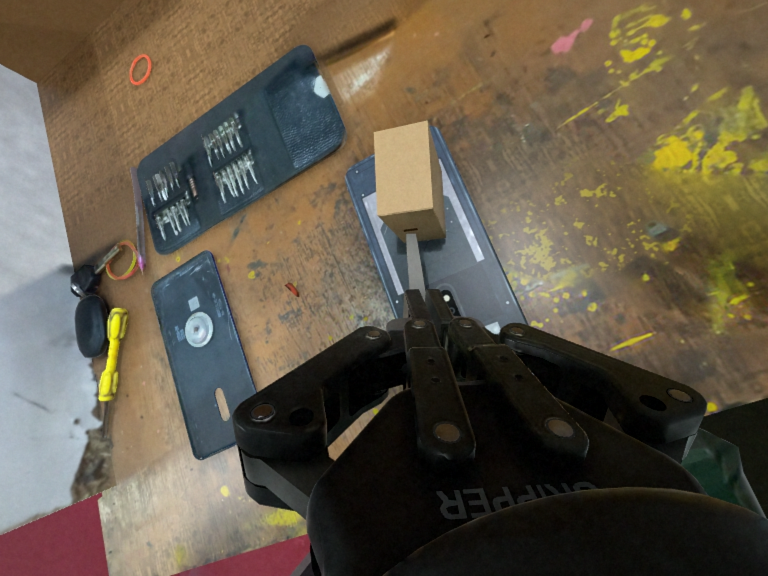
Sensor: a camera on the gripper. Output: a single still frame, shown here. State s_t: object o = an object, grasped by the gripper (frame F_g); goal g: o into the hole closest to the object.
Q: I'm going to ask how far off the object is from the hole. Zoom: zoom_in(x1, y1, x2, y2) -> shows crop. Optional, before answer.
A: zoom_in(360, 200, 460, 300)
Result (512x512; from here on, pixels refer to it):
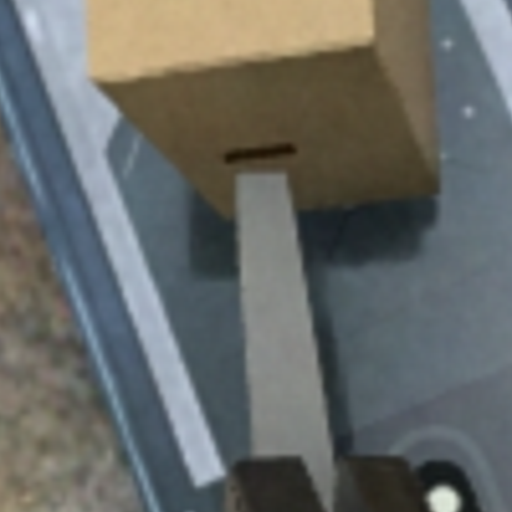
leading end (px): (260, 177)
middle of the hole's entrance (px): (257, 153)
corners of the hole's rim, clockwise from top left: (214, 153), (291, 143), (299, 154), (223, 163)
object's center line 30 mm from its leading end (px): (286, 393)
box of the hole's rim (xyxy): [214, 143, 299, 163]
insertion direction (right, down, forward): [-0.04, -0.99, 0.12]
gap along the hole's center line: 4.9 mm
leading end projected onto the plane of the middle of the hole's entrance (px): (258, 137)
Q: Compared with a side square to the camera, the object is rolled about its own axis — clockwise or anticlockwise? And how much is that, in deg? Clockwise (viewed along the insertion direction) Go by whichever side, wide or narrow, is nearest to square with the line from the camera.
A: Can't tell exactly from this view: probably between 26 deg clockwise and 12 deg anticlockwise. A closer look or another angle would help.
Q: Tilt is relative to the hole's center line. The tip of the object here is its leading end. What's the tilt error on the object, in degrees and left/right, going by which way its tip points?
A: 3° left
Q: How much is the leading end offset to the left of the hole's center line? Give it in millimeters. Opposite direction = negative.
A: -0.3
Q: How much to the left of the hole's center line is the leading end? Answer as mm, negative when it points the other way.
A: -0.3
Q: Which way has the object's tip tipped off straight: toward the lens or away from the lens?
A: Away from the lens, by 23°.
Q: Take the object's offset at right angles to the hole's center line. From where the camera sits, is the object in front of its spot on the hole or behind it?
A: in front
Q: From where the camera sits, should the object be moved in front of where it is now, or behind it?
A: behind
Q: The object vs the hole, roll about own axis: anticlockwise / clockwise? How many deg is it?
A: Can't tell exactly from this view: somewhere between 54 deg clockwise and 16 deg clockwise. I'd look again from closer, or from another side.
